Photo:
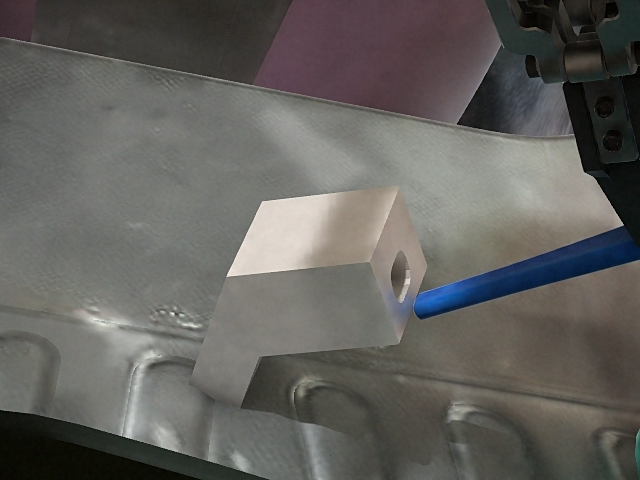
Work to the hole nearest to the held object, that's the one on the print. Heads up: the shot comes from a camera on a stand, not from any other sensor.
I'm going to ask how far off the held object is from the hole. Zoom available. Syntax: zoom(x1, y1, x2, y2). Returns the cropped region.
zoom(350, 240, 520, 410)
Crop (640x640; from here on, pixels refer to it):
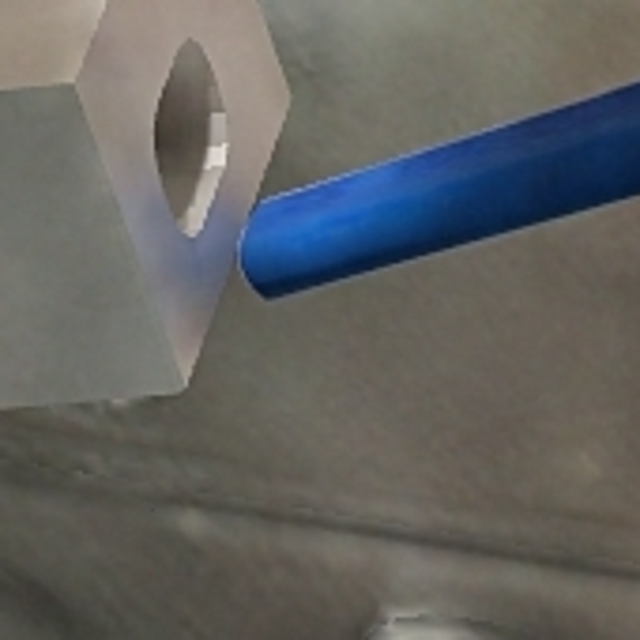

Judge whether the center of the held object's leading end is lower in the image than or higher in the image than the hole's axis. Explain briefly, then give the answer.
Leading end at (250, 256), hole at (190, 136)
Gap along the axis ≈ 0.6 mm
Pushed straight in, it lands at (242, 257)
Its miss has a component of 124.9 px toward the bottom of the picture
Scale that way ≈ 13.28 px/mm
Offset = 124.9 / 13.28 = 9.4 mm
So: lower

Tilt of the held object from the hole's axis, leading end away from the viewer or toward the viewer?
away

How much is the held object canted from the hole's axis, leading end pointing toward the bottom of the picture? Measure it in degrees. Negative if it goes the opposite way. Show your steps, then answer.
Leading end at (250, 256)
30 mm back along its center line: (598, 148)
If it were straight, that would be at (627, 220)
The difference has a component of 75.2 px toward the top of the picture
At about 13.48 px/mm, that's 75.2 / 13.48 = 5.6 mm
Its tail end leans asin(5.6 / 30) = 11° that way, so its leading end points toward the bottom of the picture
So: 11

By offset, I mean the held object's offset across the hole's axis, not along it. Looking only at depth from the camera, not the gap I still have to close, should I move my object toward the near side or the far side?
Toward the near side.

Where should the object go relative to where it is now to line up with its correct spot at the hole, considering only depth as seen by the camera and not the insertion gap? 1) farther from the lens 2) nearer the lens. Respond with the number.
2
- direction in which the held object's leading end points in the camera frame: [-0.84, 0.28, 0.47]
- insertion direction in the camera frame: [-0.92, 0.10, 0.39]
